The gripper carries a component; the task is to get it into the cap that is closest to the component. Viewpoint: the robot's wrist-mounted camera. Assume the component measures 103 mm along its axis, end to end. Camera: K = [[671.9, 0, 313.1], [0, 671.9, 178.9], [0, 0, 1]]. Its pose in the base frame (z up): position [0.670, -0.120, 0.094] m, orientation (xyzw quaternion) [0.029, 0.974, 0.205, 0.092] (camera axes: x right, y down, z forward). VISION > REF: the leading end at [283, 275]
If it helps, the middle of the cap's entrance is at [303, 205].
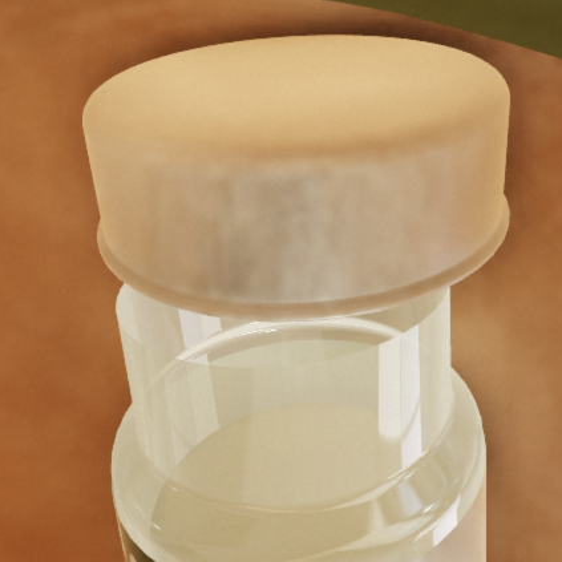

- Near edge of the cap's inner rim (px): [315, 318]
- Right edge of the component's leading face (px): [444, 260]
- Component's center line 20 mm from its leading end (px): [298, 428]
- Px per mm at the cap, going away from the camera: 4.2
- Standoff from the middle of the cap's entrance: 9 mm
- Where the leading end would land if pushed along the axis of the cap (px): [277, 199]
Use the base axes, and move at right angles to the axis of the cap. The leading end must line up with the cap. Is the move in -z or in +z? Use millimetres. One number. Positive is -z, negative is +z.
-1
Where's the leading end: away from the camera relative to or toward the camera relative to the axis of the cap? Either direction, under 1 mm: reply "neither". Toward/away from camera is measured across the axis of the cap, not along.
Away
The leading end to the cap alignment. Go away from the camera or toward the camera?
Toward
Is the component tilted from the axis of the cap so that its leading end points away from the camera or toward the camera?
Away
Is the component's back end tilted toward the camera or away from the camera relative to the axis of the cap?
Toward
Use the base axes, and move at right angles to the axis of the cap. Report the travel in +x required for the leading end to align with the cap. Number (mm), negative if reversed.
-3
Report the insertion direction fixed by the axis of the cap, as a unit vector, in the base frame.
[-0.05, -1.00, 0.00]
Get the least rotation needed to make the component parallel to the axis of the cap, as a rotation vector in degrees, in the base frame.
[-6, 0, -2]
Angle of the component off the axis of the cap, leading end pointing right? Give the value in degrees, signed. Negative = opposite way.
-1
